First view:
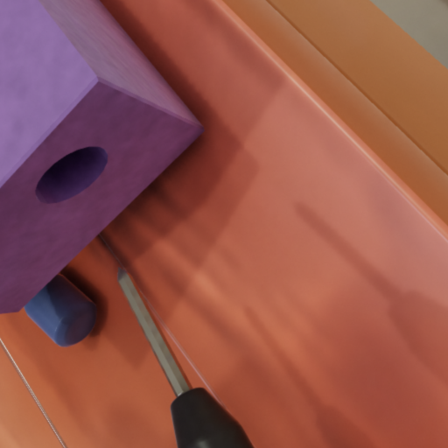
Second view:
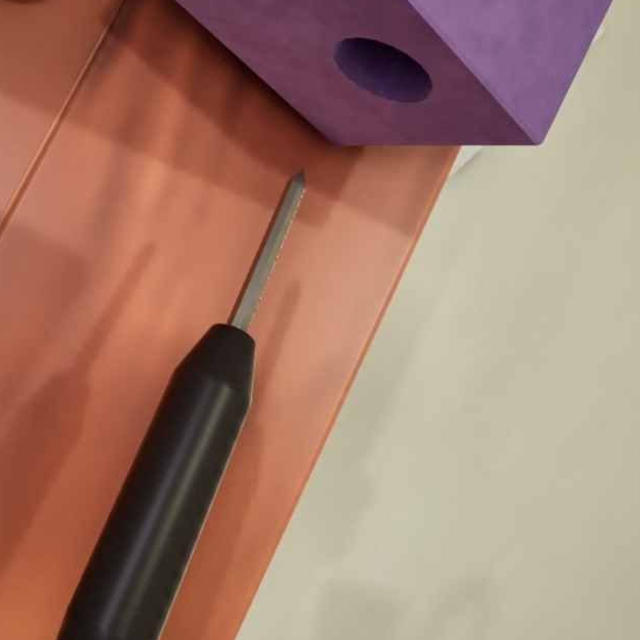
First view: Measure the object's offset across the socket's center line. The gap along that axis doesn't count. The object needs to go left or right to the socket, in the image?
Right
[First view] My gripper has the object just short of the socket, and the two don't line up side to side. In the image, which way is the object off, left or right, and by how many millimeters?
Left, 2.3 mm
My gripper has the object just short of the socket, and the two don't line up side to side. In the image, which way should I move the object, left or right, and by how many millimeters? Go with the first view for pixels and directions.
Right, 2.3 mm
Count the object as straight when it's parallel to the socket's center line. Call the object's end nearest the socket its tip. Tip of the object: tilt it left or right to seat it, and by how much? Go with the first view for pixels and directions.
Left by 6°
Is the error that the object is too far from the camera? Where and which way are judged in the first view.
Yes
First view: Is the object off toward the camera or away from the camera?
away from the camera
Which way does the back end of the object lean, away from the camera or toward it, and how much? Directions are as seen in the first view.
Toward the camera, 9 degrees.
